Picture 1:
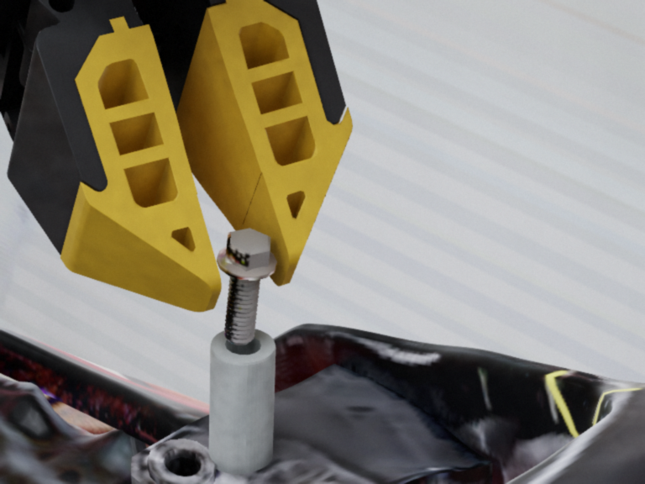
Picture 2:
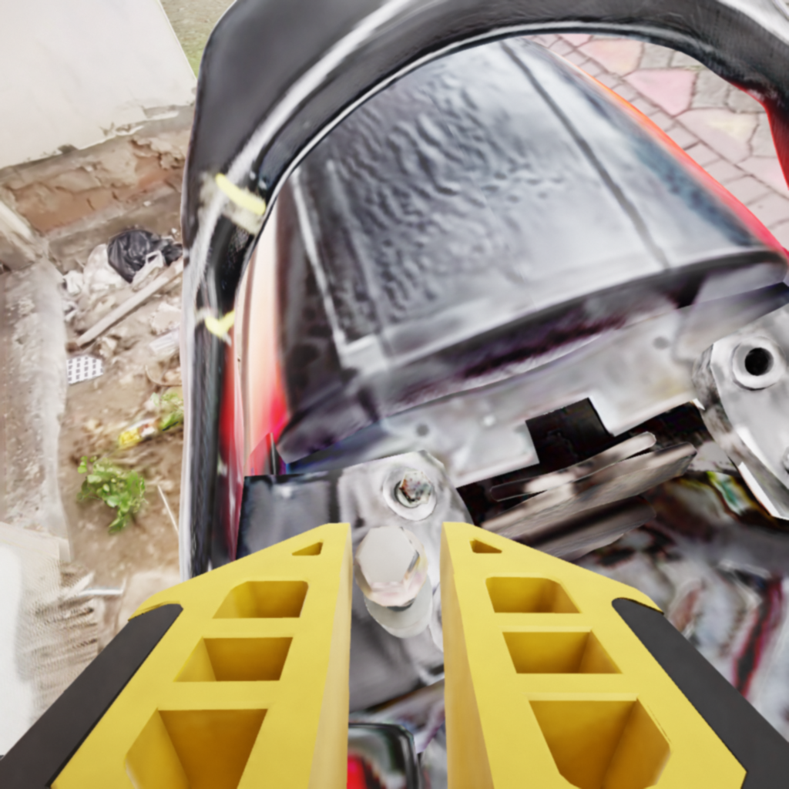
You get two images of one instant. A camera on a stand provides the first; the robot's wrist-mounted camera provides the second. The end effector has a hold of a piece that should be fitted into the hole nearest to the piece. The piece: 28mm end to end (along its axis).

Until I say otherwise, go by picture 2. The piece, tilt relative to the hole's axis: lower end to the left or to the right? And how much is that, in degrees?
Right, 2°
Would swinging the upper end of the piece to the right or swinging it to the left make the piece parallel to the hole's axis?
Right
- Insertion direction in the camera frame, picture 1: [-0.03, 0.86, 0.52]
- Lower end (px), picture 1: [238, 338]
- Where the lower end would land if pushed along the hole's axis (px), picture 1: [238, 345]
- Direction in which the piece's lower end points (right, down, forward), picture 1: [-0.09, 0.84, 0.54]
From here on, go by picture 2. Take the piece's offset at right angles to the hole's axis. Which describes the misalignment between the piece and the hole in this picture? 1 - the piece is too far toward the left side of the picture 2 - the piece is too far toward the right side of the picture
2
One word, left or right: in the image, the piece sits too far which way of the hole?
right
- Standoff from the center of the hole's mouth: 2.0 mm
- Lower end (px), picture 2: [402, 589]
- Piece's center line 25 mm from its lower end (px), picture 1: [246, 248]
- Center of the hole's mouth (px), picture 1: [243, 344]
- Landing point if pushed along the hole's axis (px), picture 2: [402, 591]
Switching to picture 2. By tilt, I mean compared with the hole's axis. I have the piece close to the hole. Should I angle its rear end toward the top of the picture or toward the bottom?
Bottom
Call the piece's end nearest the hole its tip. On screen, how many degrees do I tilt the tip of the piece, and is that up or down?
3°, up
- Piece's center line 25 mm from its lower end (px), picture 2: [389, 560]
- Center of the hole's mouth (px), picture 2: [397, 590]
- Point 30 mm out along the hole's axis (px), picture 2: [386, 564]
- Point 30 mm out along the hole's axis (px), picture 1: [245, 234]
